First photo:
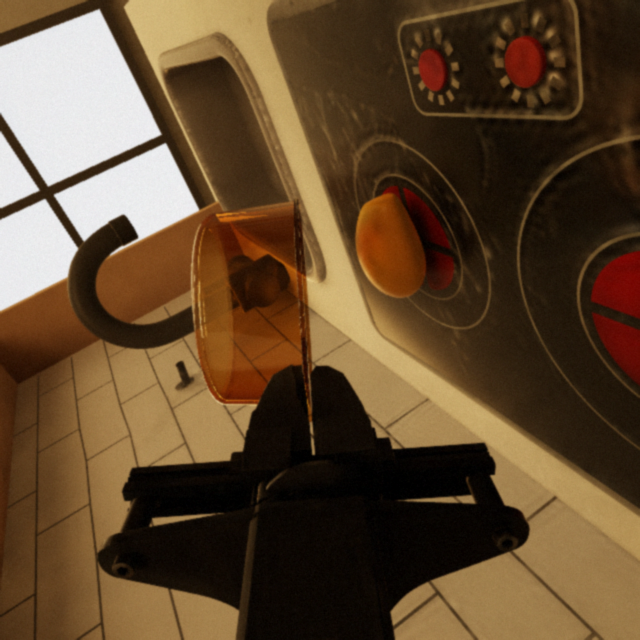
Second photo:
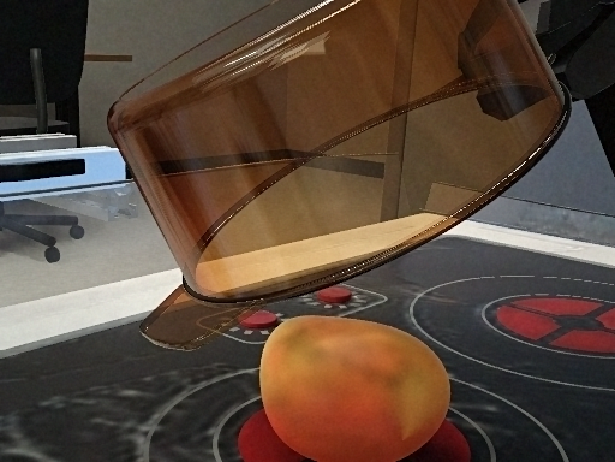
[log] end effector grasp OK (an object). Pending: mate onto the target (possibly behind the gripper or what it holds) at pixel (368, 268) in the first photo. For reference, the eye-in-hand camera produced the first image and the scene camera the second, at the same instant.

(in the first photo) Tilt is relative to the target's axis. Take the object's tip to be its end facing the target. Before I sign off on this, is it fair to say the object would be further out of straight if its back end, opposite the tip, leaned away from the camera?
Yes
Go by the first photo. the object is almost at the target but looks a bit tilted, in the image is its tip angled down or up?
its tip is angled down.
